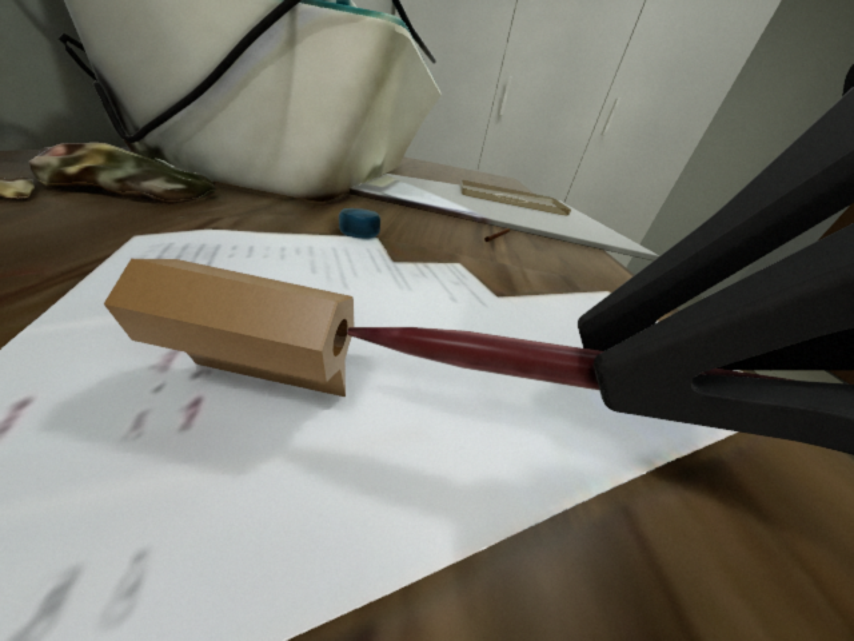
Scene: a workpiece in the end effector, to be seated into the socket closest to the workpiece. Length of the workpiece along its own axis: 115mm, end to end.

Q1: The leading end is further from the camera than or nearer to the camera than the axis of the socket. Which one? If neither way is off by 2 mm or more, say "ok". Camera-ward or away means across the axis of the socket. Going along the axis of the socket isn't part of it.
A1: Nearer
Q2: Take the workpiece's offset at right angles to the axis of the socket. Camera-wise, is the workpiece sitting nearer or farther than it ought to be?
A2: nearer
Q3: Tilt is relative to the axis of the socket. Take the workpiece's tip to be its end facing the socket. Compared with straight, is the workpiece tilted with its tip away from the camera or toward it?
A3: It's tilted with its tip away from the camera.
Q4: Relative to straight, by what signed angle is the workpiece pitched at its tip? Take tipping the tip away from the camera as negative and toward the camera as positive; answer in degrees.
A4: -4°
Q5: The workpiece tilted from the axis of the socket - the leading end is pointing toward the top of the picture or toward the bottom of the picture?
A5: Down
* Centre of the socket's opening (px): (340, 337)
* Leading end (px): (346, 330)
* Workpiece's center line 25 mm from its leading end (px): (444, 346)
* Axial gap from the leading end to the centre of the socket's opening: 2.5 mm
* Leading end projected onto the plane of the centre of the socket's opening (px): (337, 328)
